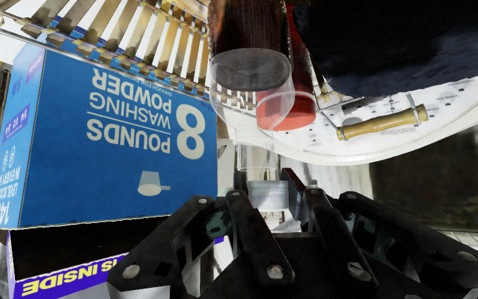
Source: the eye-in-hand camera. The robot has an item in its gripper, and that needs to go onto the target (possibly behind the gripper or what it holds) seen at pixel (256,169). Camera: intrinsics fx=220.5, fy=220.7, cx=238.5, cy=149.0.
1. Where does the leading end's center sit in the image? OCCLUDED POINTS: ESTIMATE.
x=265, y=181

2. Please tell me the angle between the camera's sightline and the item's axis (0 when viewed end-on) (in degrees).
87

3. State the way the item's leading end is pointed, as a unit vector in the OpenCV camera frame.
[-0.01, -0.98, 0.20]

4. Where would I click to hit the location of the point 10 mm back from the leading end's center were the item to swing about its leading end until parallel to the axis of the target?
x=266, y=196

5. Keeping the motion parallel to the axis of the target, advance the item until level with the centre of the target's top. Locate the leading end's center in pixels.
x=265, y=170

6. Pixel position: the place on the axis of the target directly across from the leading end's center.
x=256, y=181

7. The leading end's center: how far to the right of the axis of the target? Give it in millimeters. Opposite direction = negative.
6.2

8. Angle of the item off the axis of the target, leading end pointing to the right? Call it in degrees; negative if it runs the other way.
1

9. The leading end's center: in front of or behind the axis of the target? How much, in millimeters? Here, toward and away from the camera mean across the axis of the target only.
Hard to tell from this view: probably between 12.0 mm in front and 11.0 mm behind. A closer look or another angle would help.
